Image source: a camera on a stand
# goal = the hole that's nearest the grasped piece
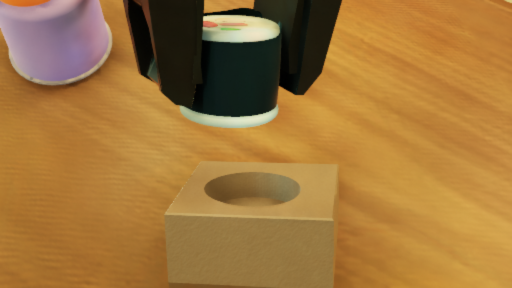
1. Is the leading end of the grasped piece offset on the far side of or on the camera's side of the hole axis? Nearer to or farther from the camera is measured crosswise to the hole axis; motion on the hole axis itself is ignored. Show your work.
Leading end at (229, 113), hole at (252, 188)
Gap along the axis ≈ 29.8 mm
Pushed straight in, it lands at (232, 198)
Its miss has a component of 9.3 px towards the camera
Scale that way ≈ 1.01 px/mm
Offset = 9.3 / 1.01 = 9.2 mm
=> Camera's side
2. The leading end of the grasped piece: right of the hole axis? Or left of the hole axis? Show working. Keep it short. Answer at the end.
Leading end at (229, 113), hole at (252, 188)
Gap along the axis ≈ 29.8 mm
Pushed straight in, it lands at (232, 198)
Its miss has a component of 20.9 px left
Scale that way ≈ 2.88 px/mm
Offset = 20.9 / 2.88 = 7.3 mm
=> Left
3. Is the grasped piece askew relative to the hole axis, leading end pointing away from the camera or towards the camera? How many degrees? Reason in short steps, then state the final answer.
If it were straight, the grasped piece would be seen about 76° from end-on
It's seen about 73° from end-on
Its rear end leans 76 - 73 = 3° towards the camera, so its leading end points away from the camera
=> 3° away
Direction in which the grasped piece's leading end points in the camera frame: [-0.01, 0.94, 0.34]
